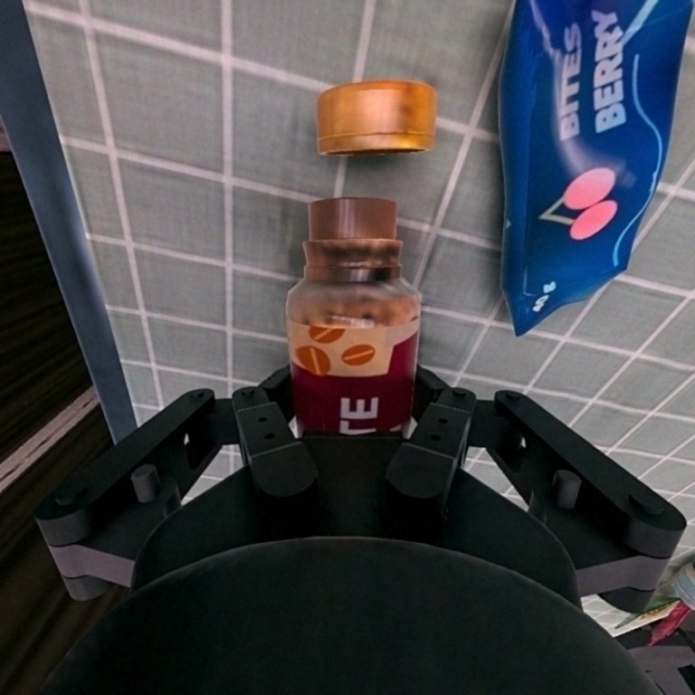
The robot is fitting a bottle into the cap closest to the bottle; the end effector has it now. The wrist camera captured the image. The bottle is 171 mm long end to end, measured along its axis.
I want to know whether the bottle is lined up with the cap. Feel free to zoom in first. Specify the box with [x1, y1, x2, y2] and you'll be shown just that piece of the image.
[170, 40, 550, 420]
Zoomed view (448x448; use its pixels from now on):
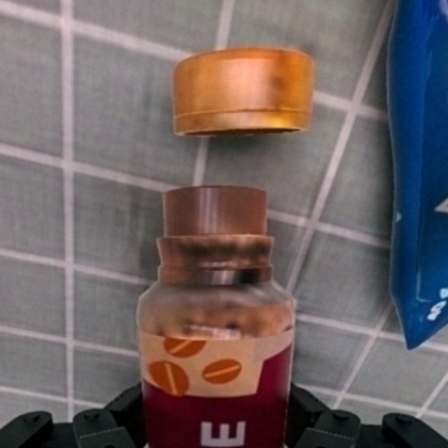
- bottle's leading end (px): (215, 194)
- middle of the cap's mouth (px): (241, 132)
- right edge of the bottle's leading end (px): (267, 193)
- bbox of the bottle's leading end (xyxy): [162, 185, 267, 200]
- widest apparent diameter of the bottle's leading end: 105 px
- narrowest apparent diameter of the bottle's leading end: 16 px
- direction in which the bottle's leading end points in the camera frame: [-0.01, -0.95, -0.33]
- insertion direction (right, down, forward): [-0.03, -0.85, -0.53]
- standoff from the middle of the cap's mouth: 15.8 mm
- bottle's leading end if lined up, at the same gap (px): (239, 194)
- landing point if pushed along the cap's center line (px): (214, 133)
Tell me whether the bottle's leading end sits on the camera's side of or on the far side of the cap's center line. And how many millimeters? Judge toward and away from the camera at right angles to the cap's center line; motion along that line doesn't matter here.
Unclear from this view: somewhere between 5.0 mm to the camera's side and 15.0 mm to the far side. A closer look or another angle would help.
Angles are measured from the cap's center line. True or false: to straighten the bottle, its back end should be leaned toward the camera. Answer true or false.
false
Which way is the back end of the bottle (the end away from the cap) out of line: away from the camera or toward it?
Toward it
